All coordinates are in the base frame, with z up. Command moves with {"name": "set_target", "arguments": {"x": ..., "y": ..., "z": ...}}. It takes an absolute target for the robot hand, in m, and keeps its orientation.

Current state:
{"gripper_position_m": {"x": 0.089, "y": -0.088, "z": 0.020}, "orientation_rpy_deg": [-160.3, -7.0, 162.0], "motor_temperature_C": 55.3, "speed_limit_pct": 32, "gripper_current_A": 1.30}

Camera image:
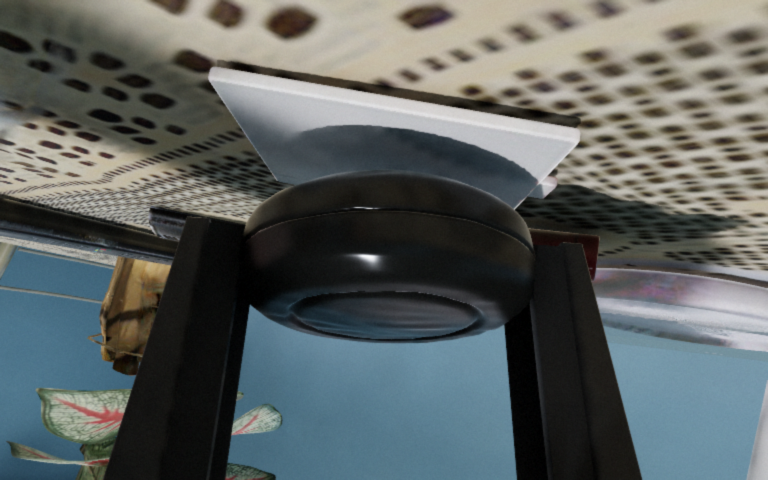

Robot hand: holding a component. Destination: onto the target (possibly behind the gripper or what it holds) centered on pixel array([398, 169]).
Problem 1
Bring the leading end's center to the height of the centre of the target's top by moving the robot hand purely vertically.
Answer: {"name": "set_target", "arguments": {"x": 0.089, "y": -0.088, "z": 0.008}}

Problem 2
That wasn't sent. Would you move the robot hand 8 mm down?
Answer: {"name": "set_target", "arguments": {"x": 0.089, "y": -0.088, "z": 0.012}}
